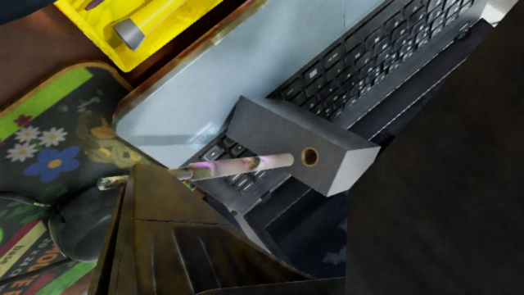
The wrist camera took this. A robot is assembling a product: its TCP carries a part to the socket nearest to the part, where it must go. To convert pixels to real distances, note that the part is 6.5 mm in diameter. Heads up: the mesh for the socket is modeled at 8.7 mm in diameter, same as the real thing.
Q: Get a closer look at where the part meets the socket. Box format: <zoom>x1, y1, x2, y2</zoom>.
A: <zoom>240, 100, 340, 200</zoom>
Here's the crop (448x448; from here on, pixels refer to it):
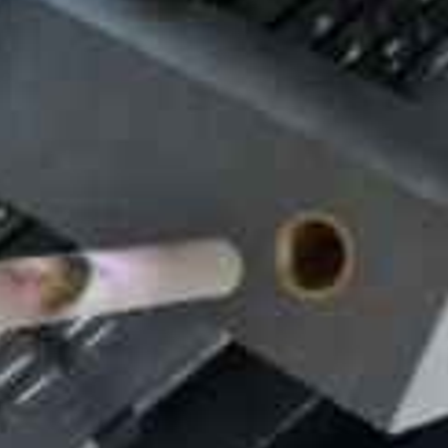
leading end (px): x=221, y=266
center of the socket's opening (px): x=312, y=255
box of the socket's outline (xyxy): [280, 219, 345, 291]
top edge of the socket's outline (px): x=307, y=219
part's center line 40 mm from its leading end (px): x=16, y=293
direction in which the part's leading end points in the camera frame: [0.55, -0.04, 0.83]
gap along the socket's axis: 12 mm
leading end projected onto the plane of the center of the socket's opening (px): x=270, y=259

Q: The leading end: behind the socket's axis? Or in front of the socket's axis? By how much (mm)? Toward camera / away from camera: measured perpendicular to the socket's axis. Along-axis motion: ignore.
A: behind, 6 mm

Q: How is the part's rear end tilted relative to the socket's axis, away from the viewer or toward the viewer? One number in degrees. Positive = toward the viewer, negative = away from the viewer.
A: 1
